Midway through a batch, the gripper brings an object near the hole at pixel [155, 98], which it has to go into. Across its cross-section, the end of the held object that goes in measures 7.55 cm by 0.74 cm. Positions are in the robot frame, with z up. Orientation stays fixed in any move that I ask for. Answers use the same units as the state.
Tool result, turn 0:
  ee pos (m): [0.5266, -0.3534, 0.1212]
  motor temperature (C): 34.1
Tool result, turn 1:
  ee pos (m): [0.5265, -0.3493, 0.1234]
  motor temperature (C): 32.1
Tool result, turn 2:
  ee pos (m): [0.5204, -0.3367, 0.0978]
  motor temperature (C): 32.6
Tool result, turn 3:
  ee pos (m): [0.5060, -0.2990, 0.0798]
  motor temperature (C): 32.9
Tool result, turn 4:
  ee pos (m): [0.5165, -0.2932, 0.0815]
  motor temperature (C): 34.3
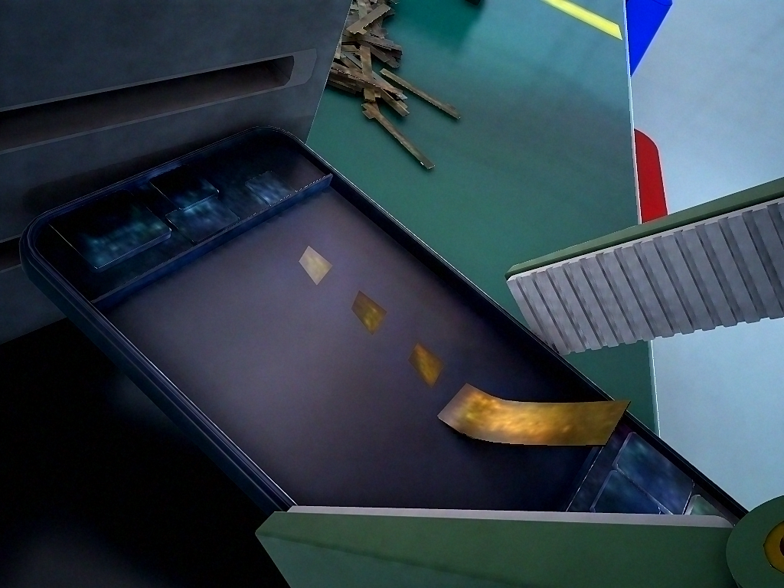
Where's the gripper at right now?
[0.5165, -0.2932, 0.0815]
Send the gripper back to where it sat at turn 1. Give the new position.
[0.5265, -0.3493, 0.1234]
